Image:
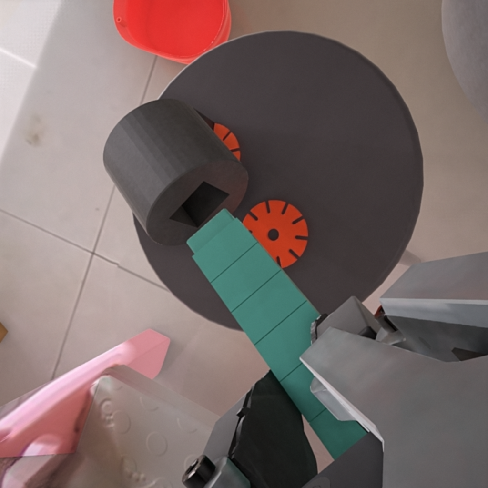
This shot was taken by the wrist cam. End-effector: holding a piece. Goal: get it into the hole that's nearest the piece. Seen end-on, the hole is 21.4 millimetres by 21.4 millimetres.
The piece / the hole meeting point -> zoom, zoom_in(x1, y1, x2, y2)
zoom_in(80, 90, 370, 380)
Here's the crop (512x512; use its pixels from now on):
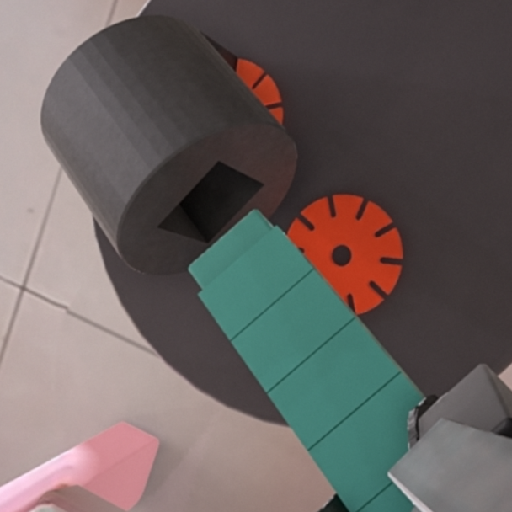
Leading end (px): (240, 254)
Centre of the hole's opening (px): (212, 205)
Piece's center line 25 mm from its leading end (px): (304, 338)
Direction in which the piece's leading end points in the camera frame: [-0.54, -0.66, 0.52]
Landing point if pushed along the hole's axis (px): (190, 188)
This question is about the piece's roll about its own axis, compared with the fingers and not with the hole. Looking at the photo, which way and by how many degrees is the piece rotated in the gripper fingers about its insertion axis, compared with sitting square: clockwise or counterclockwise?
clockwise, 7°
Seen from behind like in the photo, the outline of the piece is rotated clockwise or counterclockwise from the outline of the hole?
clockwise
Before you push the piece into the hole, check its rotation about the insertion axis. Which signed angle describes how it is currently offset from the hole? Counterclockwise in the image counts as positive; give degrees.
-12°
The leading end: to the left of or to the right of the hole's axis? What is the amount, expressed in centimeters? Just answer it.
0.2 cm left
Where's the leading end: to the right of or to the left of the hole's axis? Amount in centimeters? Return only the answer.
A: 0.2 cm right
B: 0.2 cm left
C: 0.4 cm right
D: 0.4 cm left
B
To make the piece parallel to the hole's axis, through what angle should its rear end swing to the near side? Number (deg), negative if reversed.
-7
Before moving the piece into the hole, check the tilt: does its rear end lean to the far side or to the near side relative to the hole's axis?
Near side
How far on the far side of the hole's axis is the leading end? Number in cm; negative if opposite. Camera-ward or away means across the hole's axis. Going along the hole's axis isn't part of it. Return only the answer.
-1.1
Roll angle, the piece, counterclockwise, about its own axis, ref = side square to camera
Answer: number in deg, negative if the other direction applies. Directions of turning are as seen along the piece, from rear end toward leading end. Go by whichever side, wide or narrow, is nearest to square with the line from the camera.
6
